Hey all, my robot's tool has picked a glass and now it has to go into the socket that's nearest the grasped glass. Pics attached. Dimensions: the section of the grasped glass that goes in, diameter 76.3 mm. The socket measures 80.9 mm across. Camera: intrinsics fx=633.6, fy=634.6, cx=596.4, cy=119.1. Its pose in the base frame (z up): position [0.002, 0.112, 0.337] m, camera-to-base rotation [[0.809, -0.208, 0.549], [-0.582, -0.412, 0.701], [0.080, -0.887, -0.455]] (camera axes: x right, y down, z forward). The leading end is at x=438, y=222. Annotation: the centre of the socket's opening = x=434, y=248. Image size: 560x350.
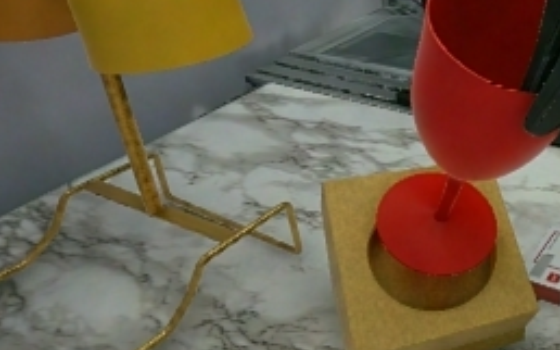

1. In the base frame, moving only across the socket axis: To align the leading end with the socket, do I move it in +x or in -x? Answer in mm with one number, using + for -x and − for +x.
5.5
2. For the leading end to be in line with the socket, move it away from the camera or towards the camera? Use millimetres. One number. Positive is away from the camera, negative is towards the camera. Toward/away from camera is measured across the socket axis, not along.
-12.6
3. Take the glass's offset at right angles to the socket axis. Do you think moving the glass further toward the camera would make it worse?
No
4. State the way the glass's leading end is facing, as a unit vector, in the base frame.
[-0.09, 0.42, -0.90]
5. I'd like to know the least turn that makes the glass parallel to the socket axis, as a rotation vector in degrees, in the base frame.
[5, -4, -3]
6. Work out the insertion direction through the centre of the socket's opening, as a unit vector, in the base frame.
[0.00, 0.50, -0.87]
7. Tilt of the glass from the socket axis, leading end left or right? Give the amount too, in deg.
0°
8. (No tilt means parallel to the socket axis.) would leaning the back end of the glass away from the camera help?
no
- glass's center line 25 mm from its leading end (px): x=447, y=199
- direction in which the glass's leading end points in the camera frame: [-0.39, 0.65, 0.66]
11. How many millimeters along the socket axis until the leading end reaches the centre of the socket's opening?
Hard to tell from this far: probably 0 to 33 mm. A closer look would settle it.
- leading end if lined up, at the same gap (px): x=437, y=241
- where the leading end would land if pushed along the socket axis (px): x=435, y=229
